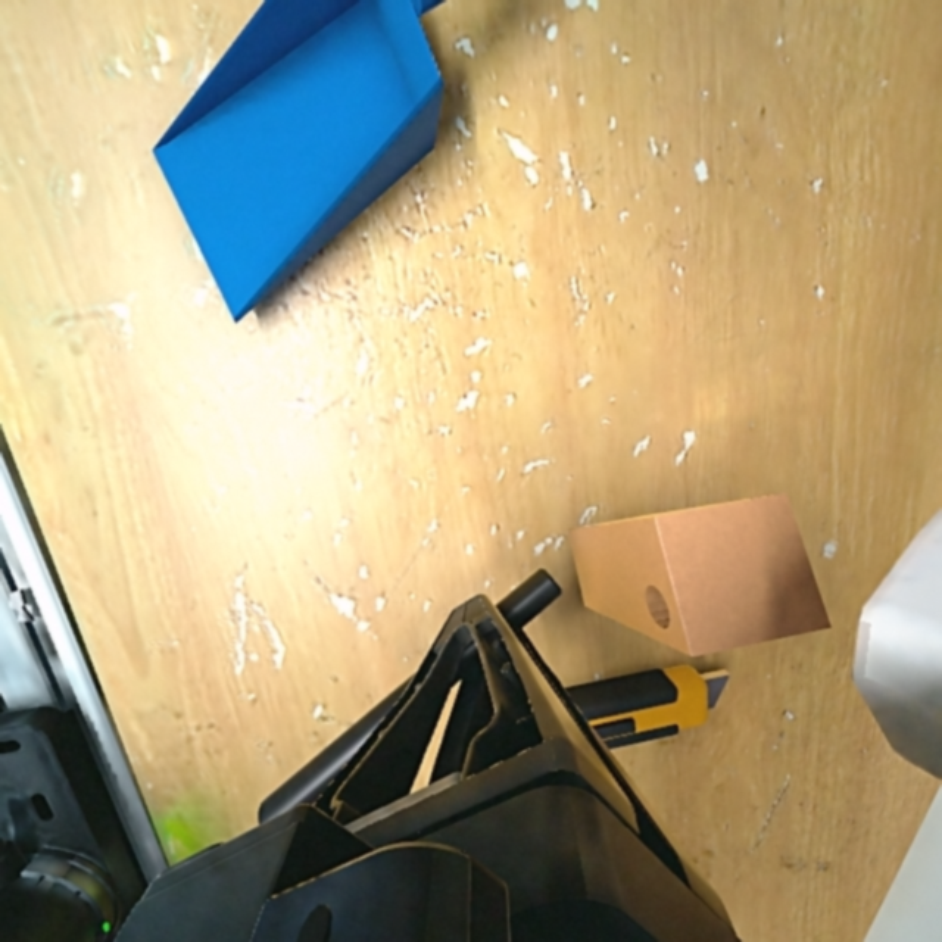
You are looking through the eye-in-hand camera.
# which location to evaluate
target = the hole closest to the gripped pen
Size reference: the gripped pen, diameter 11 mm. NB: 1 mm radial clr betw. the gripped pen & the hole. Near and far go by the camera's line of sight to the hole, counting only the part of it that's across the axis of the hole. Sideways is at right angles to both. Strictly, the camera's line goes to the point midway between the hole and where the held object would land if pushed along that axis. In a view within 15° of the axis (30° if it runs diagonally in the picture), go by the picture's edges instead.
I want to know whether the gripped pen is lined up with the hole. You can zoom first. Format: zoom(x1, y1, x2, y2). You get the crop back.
zoom(490, 450, 760, 720)
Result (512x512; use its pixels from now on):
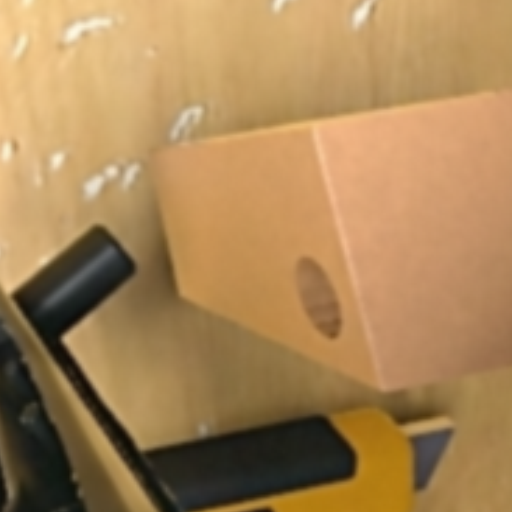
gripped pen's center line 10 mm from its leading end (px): (74, 281)
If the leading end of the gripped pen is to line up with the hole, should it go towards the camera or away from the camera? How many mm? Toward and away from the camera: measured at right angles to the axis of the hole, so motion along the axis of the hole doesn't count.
4.8 mm towards
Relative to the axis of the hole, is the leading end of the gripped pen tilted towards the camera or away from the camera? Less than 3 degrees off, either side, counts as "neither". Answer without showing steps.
towards
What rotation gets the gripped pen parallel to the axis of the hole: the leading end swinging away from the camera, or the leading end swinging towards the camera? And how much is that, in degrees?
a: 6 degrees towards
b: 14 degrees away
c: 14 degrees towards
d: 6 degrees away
b
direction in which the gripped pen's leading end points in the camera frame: [0.77, -0.64, 0.03]
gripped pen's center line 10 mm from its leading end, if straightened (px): (62, 254)
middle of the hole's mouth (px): (317, 296)
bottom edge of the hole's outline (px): (331, 339)
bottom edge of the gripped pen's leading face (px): (141, 270)
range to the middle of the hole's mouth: 13.6 cm
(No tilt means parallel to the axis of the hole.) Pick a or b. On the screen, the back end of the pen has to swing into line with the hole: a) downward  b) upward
b
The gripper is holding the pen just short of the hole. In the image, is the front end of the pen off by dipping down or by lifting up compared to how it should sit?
up
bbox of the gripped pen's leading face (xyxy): [98, 218, 140, 269]
